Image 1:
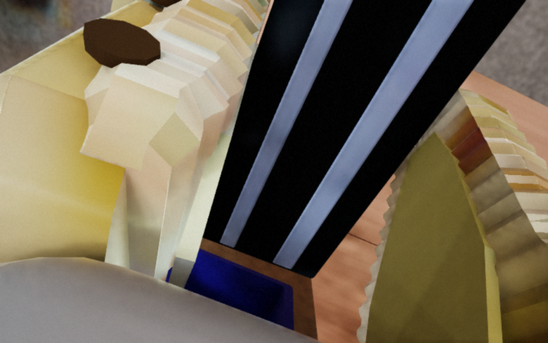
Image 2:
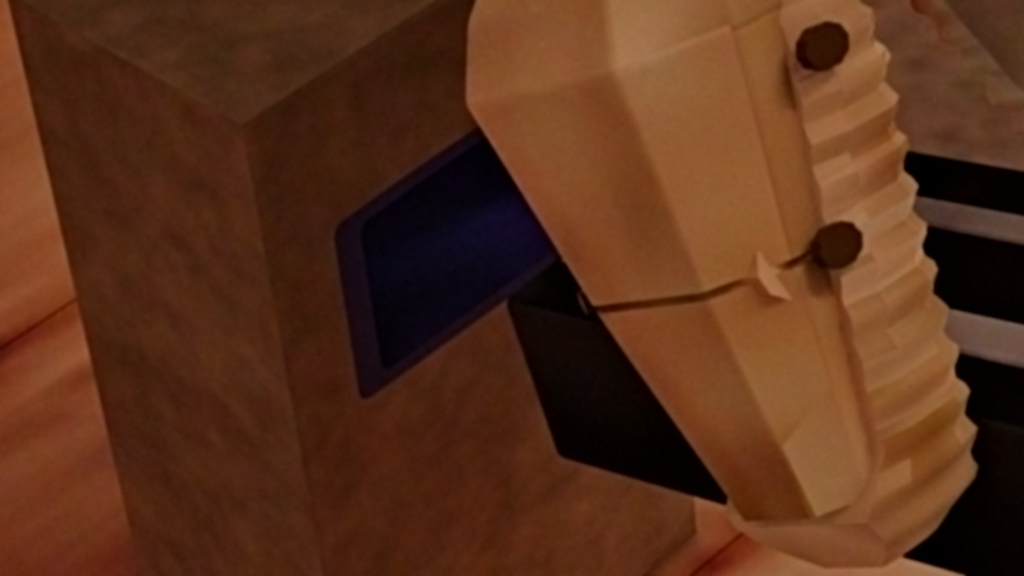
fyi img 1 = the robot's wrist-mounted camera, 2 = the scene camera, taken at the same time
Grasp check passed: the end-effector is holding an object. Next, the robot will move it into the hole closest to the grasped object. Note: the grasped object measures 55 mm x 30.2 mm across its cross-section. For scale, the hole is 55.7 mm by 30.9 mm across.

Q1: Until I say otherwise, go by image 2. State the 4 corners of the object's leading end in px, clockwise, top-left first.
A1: (498, 298), (736, 116), (784, 274), (555, 460)
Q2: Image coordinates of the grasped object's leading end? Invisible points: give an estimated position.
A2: (647, 285)
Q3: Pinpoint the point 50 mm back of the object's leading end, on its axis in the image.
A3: (890, 342)
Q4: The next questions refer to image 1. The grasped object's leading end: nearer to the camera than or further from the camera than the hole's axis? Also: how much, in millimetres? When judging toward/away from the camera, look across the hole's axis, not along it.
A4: nearer, 1.9 mm
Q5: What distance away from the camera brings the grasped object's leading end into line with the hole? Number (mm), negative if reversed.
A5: 1.9
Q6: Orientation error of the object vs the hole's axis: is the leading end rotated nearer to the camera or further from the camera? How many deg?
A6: further, 15.8°
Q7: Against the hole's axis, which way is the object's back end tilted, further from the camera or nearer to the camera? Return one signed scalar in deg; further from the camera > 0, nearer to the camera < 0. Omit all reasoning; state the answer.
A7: -15.8
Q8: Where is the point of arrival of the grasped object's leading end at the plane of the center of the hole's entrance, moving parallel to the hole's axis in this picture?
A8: (231, 288)
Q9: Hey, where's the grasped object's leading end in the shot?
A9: (259, 233)
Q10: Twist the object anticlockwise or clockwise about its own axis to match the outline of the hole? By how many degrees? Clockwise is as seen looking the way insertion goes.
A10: clockwise, 0.6°
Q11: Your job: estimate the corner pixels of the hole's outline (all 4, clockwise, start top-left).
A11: (188, 247), (284, 286), (283, 330), (168, 285)
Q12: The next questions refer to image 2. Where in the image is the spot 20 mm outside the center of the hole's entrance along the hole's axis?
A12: (584, 261)
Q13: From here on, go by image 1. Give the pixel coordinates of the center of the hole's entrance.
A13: (232, 286)
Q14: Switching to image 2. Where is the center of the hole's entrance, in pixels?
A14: (495, 212)
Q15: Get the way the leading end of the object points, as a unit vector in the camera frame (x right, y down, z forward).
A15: [-0.67, -0.16, 0.72]
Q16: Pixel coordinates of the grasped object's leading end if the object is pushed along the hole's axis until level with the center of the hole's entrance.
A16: (495, 202)
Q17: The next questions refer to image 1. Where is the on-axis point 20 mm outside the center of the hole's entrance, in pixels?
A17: (248, 254)
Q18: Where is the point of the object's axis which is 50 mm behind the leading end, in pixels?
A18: (305, 147)
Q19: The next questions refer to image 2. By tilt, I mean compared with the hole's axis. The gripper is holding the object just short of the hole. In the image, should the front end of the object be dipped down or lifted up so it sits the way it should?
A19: up
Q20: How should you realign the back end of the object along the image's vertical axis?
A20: Tilt it down
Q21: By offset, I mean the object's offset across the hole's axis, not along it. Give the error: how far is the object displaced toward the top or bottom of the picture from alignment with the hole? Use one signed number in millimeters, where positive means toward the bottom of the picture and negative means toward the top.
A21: -1.4 mm
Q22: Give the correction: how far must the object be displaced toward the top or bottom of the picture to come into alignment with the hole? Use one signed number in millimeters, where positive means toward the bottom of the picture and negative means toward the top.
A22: +1.4 mm
